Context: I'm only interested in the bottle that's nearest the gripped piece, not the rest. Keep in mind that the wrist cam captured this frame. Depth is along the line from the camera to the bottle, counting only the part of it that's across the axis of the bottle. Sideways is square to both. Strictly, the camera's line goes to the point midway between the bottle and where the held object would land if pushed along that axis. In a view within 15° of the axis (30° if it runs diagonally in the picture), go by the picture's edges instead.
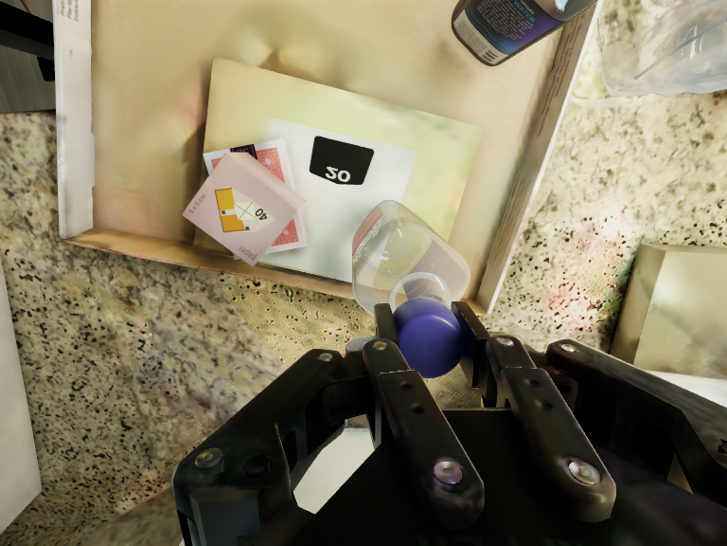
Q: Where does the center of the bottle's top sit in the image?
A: (426, 316)

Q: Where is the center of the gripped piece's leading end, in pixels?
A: (420, 326)

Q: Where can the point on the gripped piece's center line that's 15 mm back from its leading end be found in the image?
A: (426, 341)

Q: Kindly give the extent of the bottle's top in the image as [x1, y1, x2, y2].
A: [403, 294, 450, 337]

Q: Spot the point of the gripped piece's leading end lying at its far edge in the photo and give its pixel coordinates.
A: (432, 352)

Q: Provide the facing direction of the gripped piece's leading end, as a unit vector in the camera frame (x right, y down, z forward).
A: [-0.01, -0.27, 0.96]

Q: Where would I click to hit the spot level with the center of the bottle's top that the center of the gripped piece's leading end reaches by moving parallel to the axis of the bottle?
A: (416, 315)

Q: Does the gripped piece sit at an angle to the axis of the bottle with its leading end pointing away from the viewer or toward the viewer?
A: Away

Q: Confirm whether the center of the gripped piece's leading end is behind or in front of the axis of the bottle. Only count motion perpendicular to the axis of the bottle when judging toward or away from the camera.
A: In front

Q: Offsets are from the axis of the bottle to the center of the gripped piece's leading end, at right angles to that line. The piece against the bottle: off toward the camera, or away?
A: toward the camera

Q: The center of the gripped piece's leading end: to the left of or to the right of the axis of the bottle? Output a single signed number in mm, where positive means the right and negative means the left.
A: -4

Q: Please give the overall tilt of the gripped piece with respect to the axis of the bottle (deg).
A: 2
